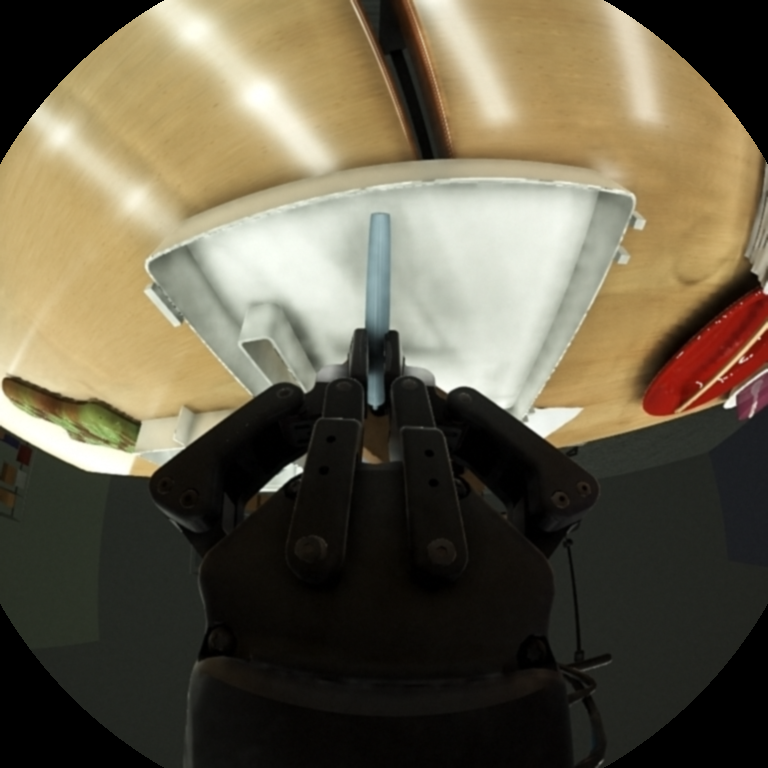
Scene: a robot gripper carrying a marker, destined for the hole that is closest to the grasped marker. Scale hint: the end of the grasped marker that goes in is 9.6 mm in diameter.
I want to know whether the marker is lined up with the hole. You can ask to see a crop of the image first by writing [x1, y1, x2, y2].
[330, 360, 430, 460]
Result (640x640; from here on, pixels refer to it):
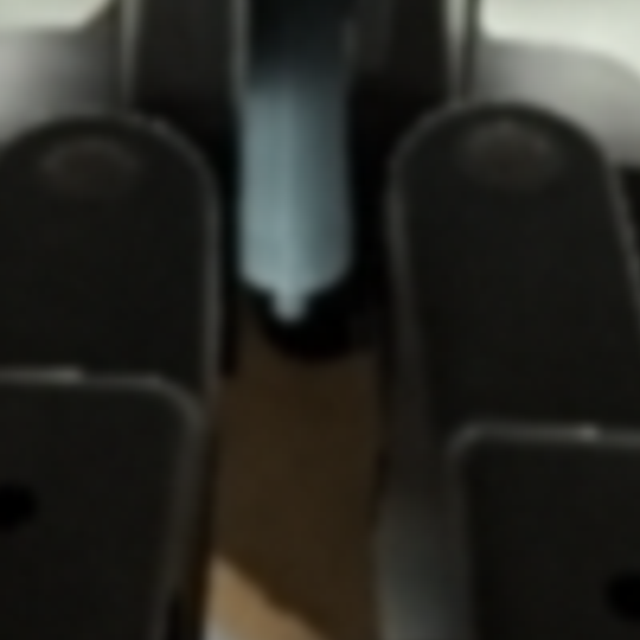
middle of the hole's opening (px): [316, 304]
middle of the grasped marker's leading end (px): [290, 314]
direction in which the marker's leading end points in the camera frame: [-0.04, 0.80, 0.60]
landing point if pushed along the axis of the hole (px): [290, 320]
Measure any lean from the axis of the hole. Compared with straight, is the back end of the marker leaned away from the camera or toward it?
Away from the camera
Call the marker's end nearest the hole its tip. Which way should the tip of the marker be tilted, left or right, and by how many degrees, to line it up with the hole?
Right, 2 degrees
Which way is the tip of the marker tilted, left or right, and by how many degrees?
Left, 2 degrees
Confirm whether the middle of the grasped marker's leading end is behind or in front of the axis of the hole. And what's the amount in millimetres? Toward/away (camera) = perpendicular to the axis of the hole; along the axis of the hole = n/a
in front, 1.5 mm
